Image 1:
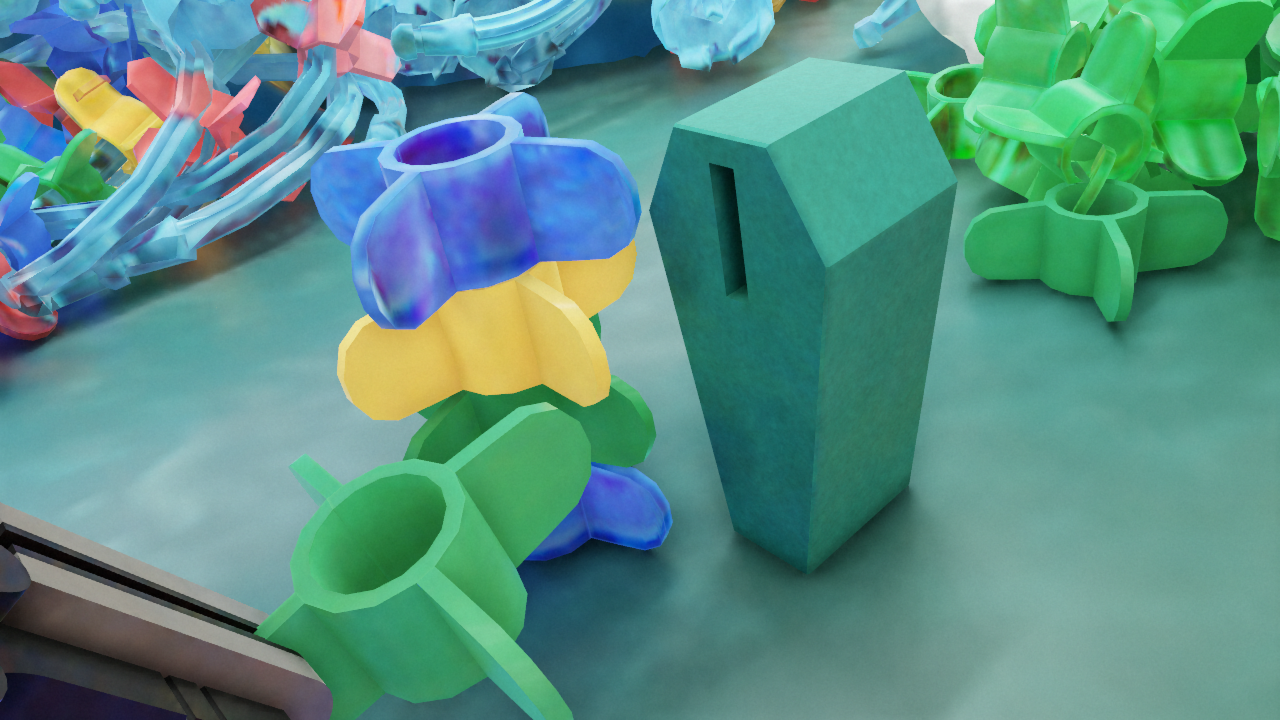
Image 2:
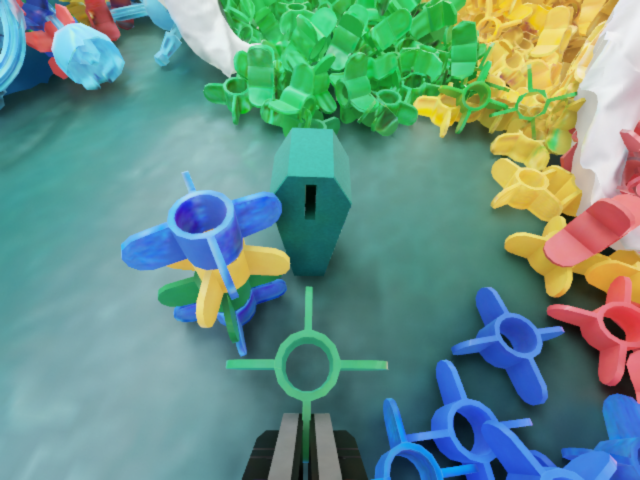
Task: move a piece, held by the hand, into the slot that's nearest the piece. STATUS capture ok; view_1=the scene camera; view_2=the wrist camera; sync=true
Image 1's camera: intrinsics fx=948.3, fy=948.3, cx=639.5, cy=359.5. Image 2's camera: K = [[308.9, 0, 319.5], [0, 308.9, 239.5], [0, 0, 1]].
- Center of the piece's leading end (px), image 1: (579, 430)
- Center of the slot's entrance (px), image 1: (729, 236)
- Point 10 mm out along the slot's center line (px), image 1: (679, 266)
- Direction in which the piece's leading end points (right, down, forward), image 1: [0.69, -0.61, 0.39]
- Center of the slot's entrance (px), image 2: (310, 203)
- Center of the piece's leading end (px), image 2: (309, 288)
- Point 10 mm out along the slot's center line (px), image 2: (309, 222)
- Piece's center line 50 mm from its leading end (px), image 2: (306, 437)
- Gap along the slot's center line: 32.0 mm
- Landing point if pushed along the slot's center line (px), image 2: (311, 224)
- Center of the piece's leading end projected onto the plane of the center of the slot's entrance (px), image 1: (743, 320)
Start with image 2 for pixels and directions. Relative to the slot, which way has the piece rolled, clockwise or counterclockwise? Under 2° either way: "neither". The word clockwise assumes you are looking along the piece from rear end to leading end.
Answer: neither
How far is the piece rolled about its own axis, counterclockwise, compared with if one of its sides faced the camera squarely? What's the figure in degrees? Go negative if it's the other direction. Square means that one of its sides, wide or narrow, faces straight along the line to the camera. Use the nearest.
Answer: 0
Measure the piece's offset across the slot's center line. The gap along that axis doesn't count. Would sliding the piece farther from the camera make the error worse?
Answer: Yes
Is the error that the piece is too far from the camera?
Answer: Yes
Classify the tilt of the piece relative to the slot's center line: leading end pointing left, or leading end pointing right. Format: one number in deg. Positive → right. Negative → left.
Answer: -1
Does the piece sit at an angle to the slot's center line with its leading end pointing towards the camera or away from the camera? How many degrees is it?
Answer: Towards, 10°
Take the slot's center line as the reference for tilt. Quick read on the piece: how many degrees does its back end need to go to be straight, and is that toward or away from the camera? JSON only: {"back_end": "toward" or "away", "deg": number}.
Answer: {"back_end": "toward", "deg": 10}
